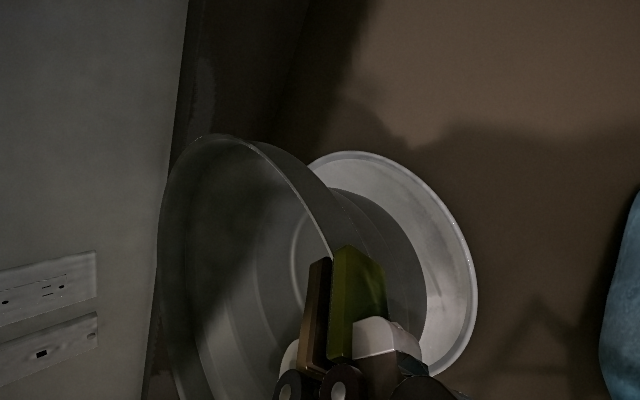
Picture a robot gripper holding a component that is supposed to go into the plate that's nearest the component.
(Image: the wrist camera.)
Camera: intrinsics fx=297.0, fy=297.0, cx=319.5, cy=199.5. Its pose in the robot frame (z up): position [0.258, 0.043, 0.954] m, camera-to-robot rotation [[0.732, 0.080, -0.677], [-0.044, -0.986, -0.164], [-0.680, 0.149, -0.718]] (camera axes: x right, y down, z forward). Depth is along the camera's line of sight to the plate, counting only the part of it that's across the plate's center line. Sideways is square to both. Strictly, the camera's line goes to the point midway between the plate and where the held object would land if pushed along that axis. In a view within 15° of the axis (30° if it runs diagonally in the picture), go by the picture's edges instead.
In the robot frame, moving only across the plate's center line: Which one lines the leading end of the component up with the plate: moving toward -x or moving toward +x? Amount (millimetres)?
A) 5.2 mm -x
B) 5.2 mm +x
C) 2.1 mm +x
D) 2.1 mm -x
A
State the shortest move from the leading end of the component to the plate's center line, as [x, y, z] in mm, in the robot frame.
[-5.2, 2.9, 0.0]
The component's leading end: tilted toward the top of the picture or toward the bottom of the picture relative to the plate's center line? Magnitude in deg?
Down, 5 degrees
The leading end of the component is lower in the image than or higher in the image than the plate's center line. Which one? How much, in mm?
Lower, 5.4 mm
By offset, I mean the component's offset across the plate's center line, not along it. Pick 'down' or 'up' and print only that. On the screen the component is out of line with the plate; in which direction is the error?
down
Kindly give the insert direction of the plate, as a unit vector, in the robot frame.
[0.00, 0.00, -1.00]
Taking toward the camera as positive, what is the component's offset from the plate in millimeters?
2.6 mm
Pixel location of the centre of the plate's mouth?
(352, 267)
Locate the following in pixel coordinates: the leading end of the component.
(347, 277)
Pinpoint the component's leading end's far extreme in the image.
(302, 300)
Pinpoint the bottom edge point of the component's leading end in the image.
(385, 363)
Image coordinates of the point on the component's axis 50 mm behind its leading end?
(302, 294)
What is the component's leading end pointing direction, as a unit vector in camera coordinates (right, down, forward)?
[0.71, -0.07, 0.70]
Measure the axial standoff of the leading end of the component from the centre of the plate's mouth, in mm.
14.0 mm
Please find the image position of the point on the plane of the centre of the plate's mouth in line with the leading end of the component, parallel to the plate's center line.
(357, 272)
